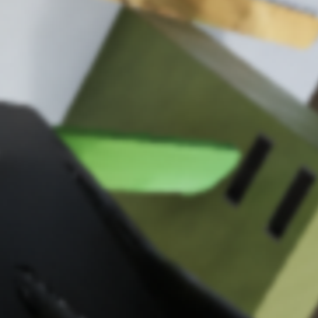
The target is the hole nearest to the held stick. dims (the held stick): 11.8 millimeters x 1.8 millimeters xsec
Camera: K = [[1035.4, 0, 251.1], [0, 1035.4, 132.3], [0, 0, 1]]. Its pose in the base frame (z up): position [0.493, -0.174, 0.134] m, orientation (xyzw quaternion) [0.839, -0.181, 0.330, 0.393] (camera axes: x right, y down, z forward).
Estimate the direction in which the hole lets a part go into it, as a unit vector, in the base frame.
[0.70, -0.72, 0.00]

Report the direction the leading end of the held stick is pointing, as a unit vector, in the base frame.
[0.68, -0.73, -0.01]

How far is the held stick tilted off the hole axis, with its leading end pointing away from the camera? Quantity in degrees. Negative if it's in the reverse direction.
+1

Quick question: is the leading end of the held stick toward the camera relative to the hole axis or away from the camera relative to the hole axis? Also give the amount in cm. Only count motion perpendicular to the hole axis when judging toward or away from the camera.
Away, 0.1 cm

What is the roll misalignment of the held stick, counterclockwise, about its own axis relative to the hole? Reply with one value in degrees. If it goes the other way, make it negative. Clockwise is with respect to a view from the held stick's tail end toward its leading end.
-16

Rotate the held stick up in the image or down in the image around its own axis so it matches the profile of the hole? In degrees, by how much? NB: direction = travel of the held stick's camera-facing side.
Up, 16°
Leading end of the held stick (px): [225, 169]
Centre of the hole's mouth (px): [248, 170]
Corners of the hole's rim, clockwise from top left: [259, 134], [272, 145], [237, 205], [224, 194]
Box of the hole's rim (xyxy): [224, 134, 272, 205]
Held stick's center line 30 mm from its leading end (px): [123, 161]
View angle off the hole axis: 32°
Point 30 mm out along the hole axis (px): [150, 165]
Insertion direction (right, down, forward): [0.53, 0.06, 0.84]
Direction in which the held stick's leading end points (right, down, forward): [0.51, 0.07, 0.86]
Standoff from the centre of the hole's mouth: 0.7 cm
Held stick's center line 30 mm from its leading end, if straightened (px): [120, 164]
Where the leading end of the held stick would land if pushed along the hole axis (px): [245, 170]
